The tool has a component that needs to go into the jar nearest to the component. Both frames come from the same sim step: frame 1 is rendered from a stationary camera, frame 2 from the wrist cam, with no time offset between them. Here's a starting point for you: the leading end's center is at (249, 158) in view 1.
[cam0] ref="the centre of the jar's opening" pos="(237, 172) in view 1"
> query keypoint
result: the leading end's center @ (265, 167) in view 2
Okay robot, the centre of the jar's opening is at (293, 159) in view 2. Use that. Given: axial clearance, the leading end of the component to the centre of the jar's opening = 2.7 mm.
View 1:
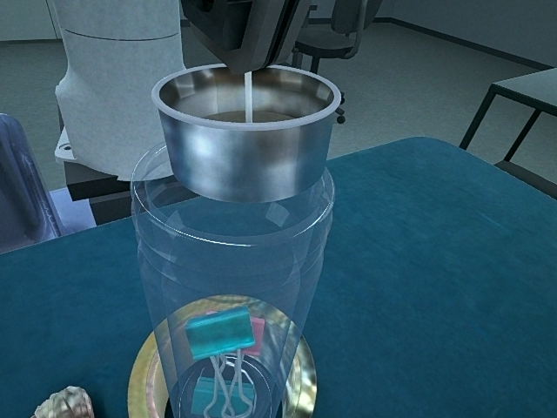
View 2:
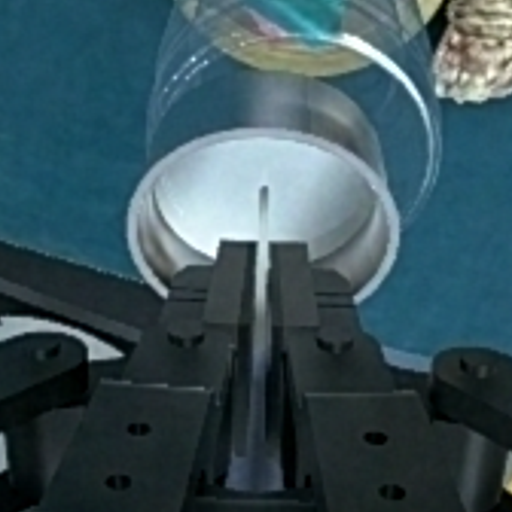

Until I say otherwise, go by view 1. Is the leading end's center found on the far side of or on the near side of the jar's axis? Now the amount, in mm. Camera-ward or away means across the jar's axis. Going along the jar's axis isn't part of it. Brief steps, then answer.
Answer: View 1: leading end at (249, 158), jar at (237, 172)
View 2: leading end at (265, 167), jar at (293, 159)
Let g be the gap along the axis, d the offset away from view 1's camera, and s the offset to the right in view 1
s ≈ 3.4 mm
In view 1 it looks 4.7 mm out along the axis: 0.83 g + 0.56 d - 0.01 s = 4.7
In view 2 it looks -5.6 mm across the axis (right is positive): -0.76 d - 0.65 s = -5.6
Solving: g = 2.7 mm, d = 4.5 mm
Final answer: far side, 4.5 mm

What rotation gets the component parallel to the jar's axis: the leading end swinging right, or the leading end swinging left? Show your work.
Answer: Leading end at (249, 158)
20 mm back along its center line: (248, 94)
If it were straight, that would be at (254, 95)
The difference has a component of 5.7 px left
At about 3.64 px/mm, that's 5.7 / 3.64 = 1.6 mm
Its back end leans asin(1.6 / 20) = 5° that way, so its leading end points right
Final answer: left

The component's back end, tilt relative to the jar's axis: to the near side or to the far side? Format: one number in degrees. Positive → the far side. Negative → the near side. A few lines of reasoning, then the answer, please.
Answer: If it were straight, the component would be seen about 58° from end-on
It's seen about 61° from end-on
Its back end leans 61 - 58 = 3° to the far side, so its leading end points to the near side
Final answer: 3

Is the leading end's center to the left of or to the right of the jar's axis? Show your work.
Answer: Leading end at (249, 158), jar at (237, 172)
Gap along the axis ≈ 2.7 mm
Pushed straight in, it lands at (249, 165)
Its miss has a component of 11.0 px right
Scale that way ≈ 3.2 px/mm
Offset = 11.0 / 3.2 = 3.4 mm
Final answer: right
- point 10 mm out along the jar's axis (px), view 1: (239, 143)
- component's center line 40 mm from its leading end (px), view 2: (260, 314)
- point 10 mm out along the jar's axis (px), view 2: (292, 187)
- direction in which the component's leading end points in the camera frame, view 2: [0.02, -0.62, 0.78]
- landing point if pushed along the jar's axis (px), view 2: (265, 160)

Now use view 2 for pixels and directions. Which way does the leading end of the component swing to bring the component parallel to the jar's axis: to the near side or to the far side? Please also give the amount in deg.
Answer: far side, 5°

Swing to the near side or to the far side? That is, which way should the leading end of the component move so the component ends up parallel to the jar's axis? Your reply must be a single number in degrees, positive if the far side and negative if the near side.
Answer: 5
